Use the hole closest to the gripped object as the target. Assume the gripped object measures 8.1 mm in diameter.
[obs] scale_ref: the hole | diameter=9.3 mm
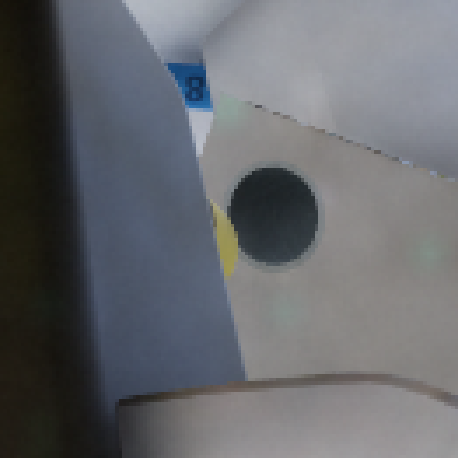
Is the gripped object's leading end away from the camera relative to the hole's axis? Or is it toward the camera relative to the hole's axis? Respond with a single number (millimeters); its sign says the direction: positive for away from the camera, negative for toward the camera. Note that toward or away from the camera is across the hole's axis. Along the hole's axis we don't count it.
+0.9
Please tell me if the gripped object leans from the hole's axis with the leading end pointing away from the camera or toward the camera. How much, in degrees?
Can't tell exactly from this view: somewhere between 11° toward and 17° away. I'd look again from closer, or from another side.
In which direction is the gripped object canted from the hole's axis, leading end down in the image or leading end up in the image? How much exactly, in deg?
Hard to tell from this view: probably between 12° up and 16° down. I'd look again from closer, or from another side.
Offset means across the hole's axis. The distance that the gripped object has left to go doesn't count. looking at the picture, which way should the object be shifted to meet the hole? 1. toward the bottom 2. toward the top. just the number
2
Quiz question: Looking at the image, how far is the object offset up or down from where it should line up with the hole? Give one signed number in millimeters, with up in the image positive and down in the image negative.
-4.3 mm
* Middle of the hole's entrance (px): (272, 215)
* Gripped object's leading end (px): (194, 250)
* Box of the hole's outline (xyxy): [228, 166, 318, 265]
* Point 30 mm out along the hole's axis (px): (134, 182)
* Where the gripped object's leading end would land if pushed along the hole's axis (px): (258, 259)
